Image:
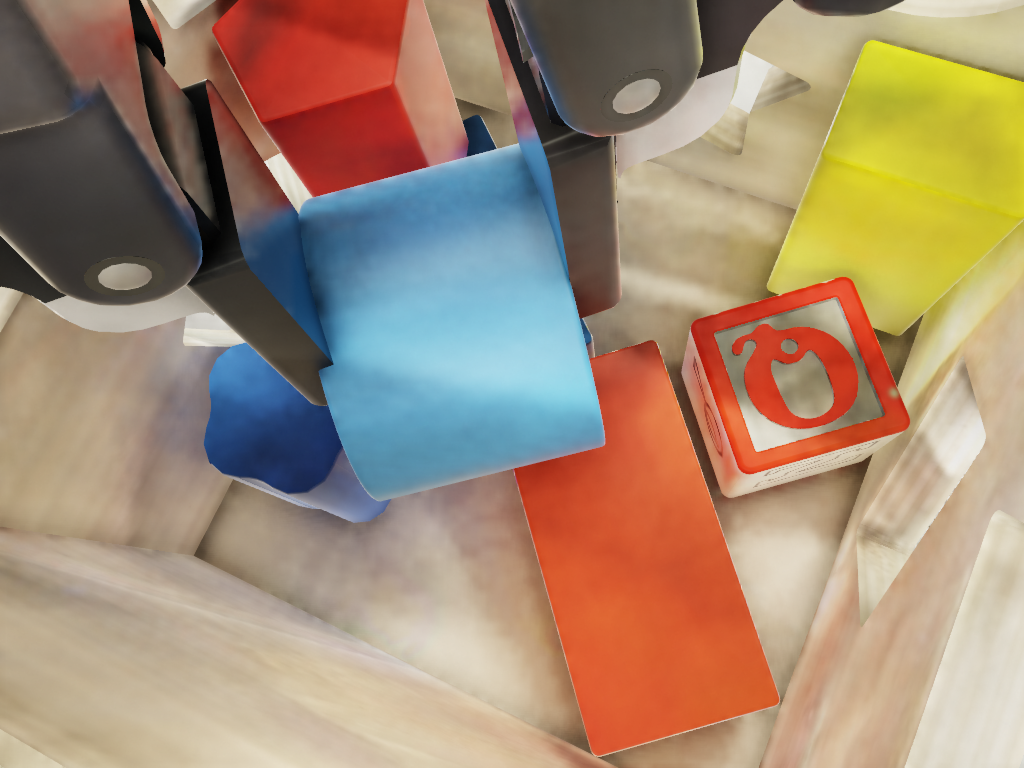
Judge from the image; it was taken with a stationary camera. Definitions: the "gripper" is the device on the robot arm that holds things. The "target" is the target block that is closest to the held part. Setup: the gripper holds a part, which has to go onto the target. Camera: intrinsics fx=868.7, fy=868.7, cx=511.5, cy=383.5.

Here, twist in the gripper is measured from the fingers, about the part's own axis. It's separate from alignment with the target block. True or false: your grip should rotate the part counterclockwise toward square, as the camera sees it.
True

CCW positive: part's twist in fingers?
-4°

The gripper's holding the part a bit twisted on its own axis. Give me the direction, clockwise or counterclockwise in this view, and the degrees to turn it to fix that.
Counterclockwise, 4°

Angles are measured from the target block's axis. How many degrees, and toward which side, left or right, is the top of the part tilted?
2 degrees, right

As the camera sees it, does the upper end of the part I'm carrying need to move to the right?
No

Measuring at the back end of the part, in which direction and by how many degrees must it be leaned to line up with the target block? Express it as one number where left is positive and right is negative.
+2°

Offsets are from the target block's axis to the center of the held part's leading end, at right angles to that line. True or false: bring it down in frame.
True

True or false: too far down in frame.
False

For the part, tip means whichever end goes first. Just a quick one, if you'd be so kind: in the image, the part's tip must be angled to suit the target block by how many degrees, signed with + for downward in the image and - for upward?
+3°

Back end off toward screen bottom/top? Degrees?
Toward screen bottom, 3°

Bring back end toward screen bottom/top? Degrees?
Toward screen top, 3°

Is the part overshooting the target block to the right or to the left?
left

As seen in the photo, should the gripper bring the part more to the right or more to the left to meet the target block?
It should bring it more to the right.

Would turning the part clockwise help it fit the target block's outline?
No.

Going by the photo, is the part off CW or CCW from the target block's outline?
It's off 3° CW.
